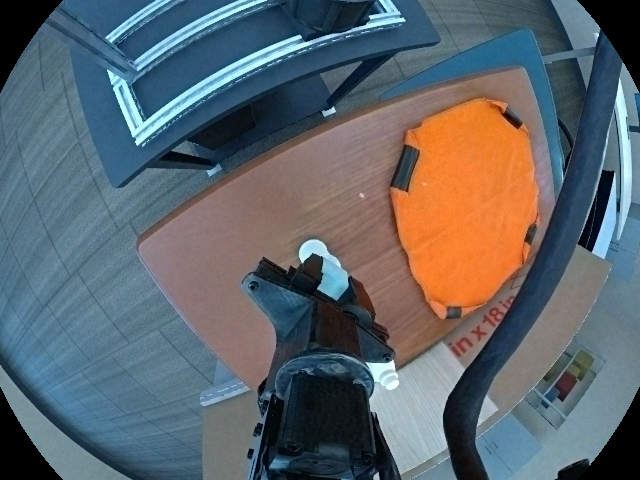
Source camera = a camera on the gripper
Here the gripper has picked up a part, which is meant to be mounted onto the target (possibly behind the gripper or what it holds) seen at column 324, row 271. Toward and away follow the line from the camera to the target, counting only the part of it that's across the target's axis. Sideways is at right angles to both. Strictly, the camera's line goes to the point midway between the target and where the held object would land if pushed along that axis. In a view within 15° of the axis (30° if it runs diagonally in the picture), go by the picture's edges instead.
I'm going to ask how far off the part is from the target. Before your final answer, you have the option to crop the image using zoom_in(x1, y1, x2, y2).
zoom_in(270, 220, 370, 320)
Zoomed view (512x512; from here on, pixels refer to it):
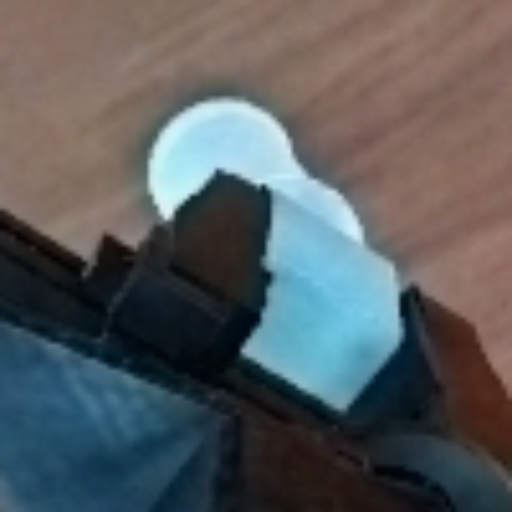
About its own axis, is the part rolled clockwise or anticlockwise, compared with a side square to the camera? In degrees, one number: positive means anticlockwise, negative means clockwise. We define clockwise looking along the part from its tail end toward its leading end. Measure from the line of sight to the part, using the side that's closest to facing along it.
-31
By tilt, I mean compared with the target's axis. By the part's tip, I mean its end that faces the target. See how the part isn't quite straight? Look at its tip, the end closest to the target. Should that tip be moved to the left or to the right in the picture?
Left
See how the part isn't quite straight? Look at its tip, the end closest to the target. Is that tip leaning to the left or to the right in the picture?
Right
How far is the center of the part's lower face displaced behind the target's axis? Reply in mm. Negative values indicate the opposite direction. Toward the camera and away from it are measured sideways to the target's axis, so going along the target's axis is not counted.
0
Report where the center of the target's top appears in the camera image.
(278, 264)
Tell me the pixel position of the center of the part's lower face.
(288, 281)
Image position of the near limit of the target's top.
(234, 191)
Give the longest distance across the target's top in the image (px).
183
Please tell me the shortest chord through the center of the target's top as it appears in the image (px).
163
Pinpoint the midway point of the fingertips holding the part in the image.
(289, 290)
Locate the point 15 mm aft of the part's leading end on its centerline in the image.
(285, 327)
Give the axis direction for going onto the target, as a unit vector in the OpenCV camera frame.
[-0.22, -0.27, 0.94]
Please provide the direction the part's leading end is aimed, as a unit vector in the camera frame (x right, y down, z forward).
[0.06, -0.31, 0.95]
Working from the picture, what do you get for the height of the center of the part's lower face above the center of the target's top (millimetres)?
6
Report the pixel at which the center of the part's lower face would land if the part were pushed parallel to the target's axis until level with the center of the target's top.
(278, 266)
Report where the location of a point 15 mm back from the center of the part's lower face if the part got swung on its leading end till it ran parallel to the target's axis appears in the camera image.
(313, 322)
